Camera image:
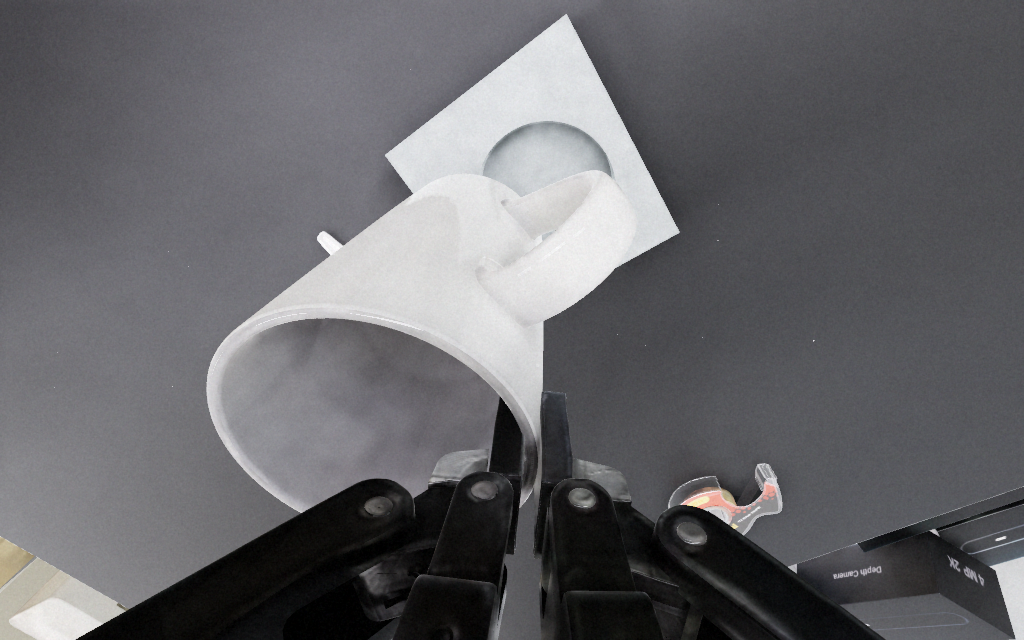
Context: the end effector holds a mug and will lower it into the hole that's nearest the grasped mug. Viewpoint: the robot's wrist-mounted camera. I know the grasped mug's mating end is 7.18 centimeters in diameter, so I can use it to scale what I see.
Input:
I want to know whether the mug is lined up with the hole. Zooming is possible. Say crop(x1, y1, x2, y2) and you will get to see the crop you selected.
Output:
crop(210, 40, 780, 610)
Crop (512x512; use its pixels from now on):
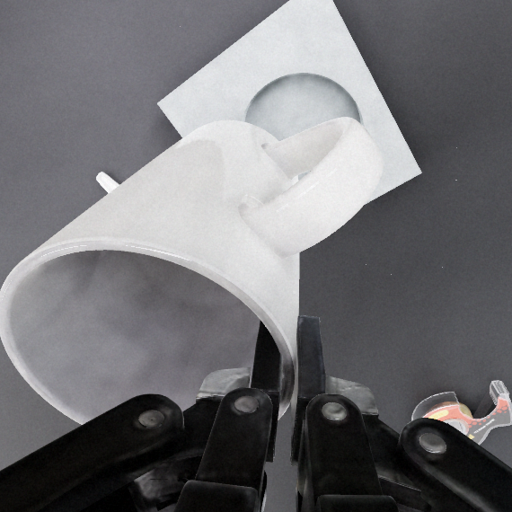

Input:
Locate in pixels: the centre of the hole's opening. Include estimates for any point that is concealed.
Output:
(301, 140)

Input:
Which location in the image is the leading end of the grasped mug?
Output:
(235, 183)

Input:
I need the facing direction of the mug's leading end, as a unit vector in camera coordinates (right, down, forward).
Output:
[0.13, -0.54, 0.83]

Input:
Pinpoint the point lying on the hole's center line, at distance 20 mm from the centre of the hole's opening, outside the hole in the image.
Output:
(300, 148)

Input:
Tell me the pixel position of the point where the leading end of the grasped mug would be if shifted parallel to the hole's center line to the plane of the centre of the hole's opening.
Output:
(243, 165)

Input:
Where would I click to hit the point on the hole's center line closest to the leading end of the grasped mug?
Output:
(300, 155)

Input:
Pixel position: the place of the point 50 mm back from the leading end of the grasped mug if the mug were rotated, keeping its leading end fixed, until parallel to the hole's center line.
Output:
(217, 220)

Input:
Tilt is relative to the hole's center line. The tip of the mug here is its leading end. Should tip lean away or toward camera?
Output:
away

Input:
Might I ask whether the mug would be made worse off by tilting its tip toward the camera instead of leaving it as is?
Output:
Yes

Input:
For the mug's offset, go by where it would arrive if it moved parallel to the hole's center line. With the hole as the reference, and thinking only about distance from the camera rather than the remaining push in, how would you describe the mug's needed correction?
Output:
Closer to the camera

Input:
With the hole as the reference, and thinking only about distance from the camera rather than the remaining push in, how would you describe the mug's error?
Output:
Further from the camera than the target

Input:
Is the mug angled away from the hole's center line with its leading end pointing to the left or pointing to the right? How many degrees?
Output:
Right, 1°
